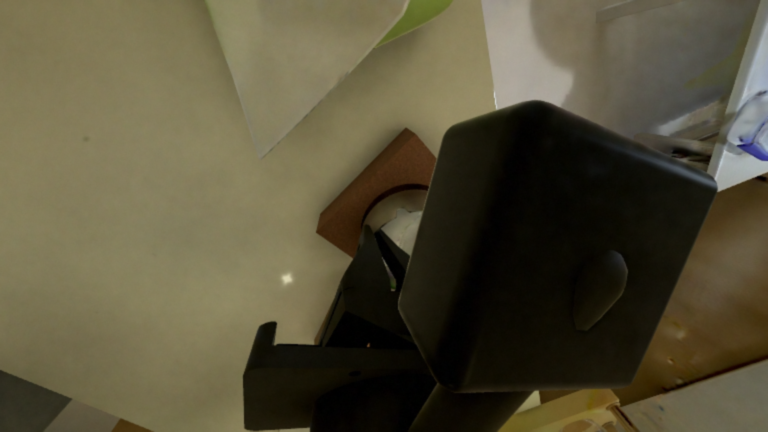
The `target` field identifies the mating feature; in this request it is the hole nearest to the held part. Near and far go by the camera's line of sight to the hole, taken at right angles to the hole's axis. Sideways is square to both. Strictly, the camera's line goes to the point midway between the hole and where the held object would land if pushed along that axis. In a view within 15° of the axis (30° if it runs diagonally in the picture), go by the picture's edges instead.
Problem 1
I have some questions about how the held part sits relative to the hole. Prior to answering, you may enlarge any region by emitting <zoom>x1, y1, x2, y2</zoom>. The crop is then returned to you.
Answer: <zoom>330, 150, 490, 310</zoom>
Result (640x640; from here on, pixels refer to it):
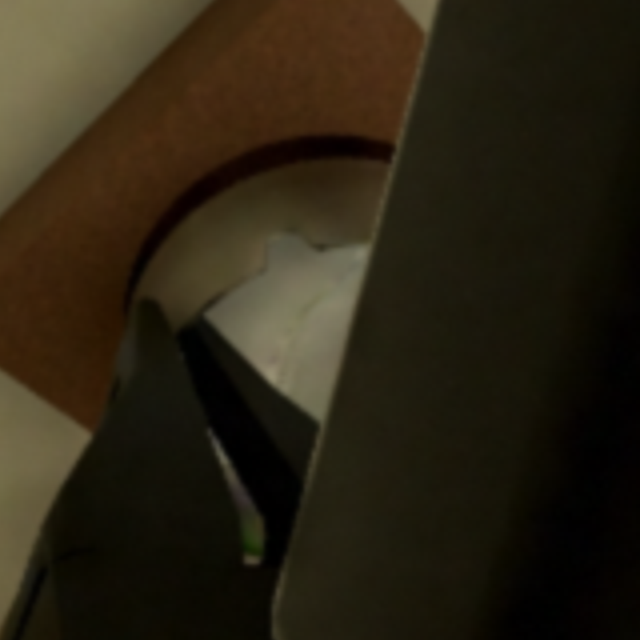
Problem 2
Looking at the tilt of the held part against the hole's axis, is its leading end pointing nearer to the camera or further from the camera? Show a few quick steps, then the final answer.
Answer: Leading end at [314, 324]
10 mm back along its center line: [325, 353]
If it were straight, that would be at [325, 349]
The difference has a component of 3.5 px further from the camera
At about 3.95 px/mm, that's 3.5 / 3.95 = 0.9 mm
Its tail end leans asin(0.9 / 10) = 5° that way, so its leading end points nearer to the camera
Answer: nearer
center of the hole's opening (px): [312, 311]
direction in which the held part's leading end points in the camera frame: [-0.14, -0.55, 0.83]
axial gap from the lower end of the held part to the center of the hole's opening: 5.3 mm
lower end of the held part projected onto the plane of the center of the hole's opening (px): [309, 311]
